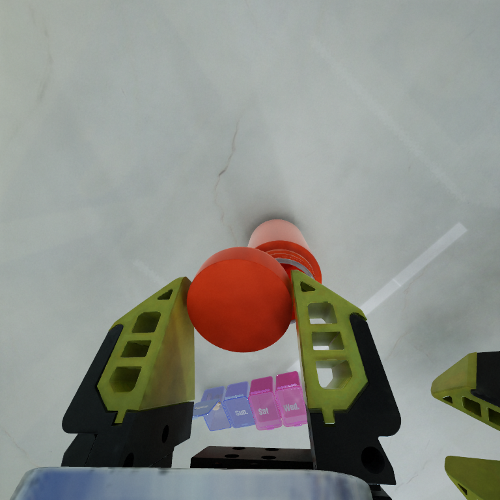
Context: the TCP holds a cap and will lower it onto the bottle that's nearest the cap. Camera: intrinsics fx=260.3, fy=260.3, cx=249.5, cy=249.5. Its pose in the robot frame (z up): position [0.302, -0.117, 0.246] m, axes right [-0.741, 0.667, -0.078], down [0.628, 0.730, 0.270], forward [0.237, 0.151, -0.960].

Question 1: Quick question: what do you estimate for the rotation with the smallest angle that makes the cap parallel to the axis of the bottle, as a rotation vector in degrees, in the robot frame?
[2, -3, 0]
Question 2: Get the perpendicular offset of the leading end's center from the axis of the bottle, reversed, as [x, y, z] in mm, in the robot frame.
[-11.8, 17.2, 0.0]
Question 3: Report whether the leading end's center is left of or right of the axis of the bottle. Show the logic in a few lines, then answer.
Leading end at (243, 290), bottle at (280, 293)
Gap along the axis ≈ 8.3 mm
Pushed straight on, it lands at (244, 284)
Its miss has a component of 36.2 px left
Scale that way ≈ 1.77 px/mm
Offset = 36.2 / 1.77 = 20.5 mm
Answer: left
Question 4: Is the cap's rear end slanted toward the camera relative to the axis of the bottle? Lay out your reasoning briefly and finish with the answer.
Leading end at (243, 290)
10 mm back along its center line: (240, 300)
If it were straight, that would be at (241, 299)
The difference has a component of 1.1 px away from the camera
At about 1.82 px/mm, that's 1.1 / 1.82 = 0.6 mm
Its rear end leans asin(0.6 / 10) = 3° that way, so its leading end points toward the camera
Answer: no
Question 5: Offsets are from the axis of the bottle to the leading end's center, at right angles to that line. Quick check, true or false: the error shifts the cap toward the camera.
True
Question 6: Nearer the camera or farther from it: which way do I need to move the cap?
Farther from it.
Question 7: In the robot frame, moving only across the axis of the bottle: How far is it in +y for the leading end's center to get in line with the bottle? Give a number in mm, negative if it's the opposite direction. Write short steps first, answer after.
Move right ≈ 20.5 mm, along [-0.70, 0.71, 0.00]
Move away from the camera ≈ 3.7 mm, along [0.71, 0.70, 0.00]
y: 20.5 × 0.71 + 3.7 × 0.7 = 17.1 mm
Answer: 17.1
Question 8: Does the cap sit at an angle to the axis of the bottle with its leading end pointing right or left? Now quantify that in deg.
right, 1°
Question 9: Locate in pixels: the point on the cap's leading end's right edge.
(290, 295)
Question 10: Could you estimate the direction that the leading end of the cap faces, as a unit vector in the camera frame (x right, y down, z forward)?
[0.10, -0.33, 0.94]
